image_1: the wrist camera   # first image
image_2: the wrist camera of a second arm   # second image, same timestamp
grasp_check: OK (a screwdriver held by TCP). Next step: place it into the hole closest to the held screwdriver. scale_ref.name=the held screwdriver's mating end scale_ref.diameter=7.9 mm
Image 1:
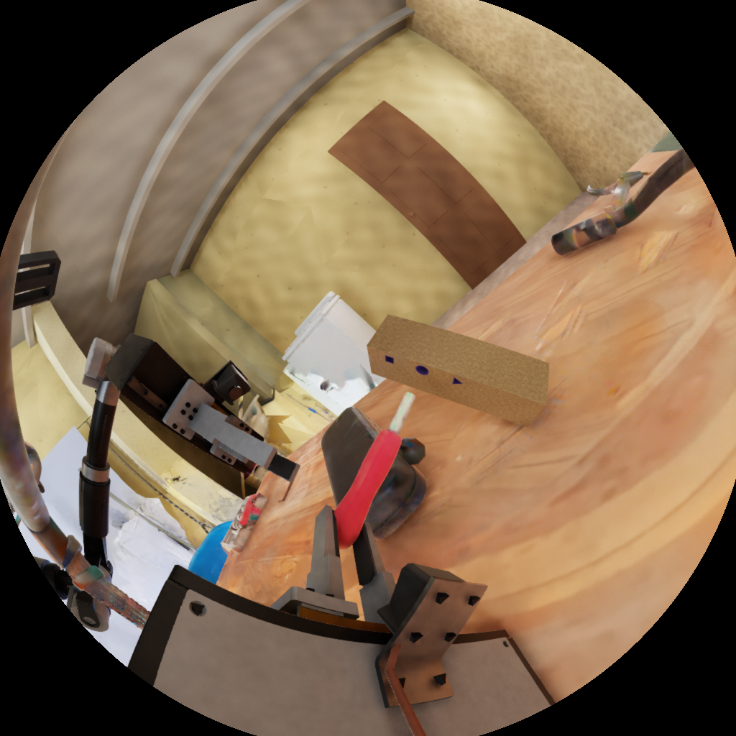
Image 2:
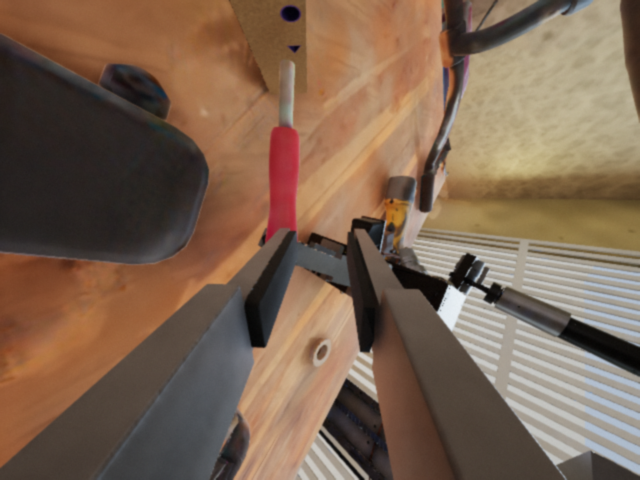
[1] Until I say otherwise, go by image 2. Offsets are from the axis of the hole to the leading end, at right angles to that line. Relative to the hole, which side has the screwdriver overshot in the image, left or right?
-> Left
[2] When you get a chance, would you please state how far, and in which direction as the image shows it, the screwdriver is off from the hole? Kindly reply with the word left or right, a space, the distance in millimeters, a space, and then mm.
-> left 4 mm
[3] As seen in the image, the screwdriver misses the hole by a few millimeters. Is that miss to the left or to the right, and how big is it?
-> To the left, 4 mm
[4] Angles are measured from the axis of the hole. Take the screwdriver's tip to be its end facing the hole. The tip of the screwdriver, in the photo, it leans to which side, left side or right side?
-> right
